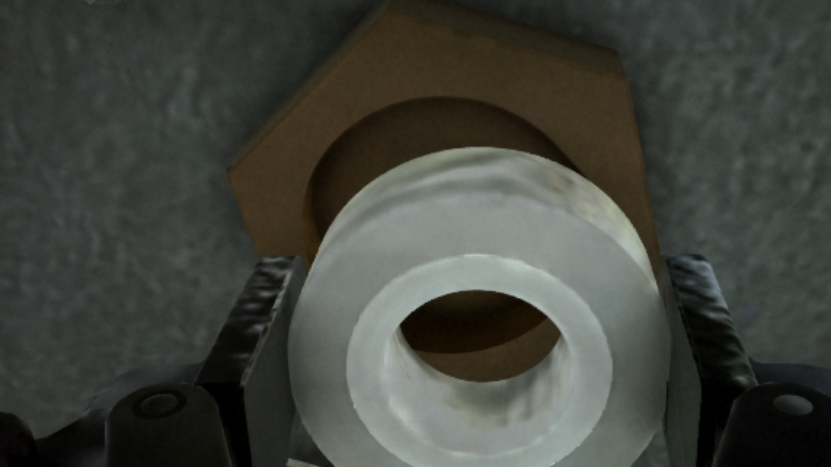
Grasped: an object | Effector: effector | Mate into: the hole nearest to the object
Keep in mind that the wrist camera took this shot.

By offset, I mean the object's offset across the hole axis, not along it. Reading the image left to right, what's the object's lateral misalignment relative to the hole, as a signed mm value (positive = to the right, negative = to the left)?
+7 mm
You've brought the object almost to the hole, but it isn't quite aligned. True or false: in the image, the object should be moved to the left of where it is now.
True
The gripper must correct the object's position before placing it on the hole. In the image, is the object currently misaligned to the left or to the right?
To the right
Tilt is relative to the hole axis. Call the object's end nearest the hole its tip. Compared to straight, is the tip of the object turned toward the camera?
No
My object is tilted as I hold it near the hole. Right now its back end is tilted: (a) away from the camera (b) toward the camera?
b
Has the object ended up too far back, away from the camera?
No
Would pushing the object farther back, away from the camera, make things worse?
No
